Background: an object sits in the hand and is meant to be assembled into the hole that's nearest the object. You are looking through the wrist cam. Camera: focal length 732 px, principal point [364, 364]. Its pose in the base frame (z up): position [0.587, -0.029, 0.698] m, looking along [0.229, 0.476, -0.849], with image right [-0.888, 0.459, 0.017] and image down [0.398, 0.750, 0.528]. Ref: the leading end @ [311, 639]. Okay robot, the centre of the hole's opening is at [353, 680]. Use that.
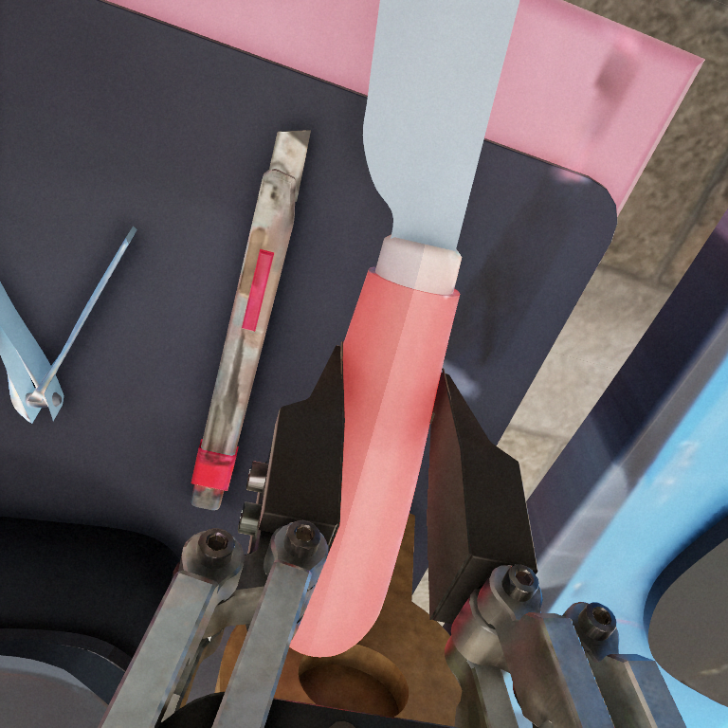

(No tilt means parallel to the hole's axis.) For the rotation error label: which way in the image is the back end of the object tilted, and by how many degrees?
Left, 2°
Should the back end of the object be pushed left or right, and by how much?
Right, 2°
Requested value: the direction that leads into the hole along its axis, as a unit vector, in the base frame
[0.66, 0.75, 0.00]
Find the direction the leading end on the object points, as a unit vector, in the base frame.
[0.65, 0.75, 0.15]
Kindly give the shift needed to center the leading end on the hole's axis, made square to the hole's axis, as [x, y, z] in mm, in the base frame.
[-10.9, 9.5, 3.1]
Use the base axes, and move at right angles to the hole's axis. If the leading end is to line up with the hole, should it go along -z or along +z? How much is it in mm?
+z, 3.1 mm
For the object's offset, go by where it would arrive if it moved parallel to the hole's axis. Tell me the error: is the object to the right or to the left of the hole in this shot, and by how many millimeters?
To the left, 14.7 millimeters
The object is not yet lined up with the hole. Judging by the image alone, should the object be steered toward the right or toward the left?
Toward the right
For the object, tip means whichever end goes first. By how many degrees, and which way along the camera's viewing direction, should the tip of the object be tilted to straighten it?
8° away from the camera
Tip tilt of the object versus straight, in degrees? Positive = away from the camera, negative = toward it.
-8°
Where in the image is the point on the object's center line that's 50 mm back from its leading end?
[352, 487]
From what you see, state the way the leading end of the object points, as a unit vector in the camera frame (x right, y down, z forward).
[-0.23, 0.90, 0.38]
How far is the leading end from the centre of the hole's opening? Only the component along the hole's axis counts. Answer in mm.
10.6 mm
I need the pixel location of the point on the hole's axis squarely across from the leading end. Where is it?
[362, 657]
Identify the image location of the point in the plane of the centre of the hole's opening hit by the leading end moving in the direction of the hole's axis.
[303, 663]
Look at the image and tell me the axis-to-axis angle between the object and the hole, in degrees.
8 degrees
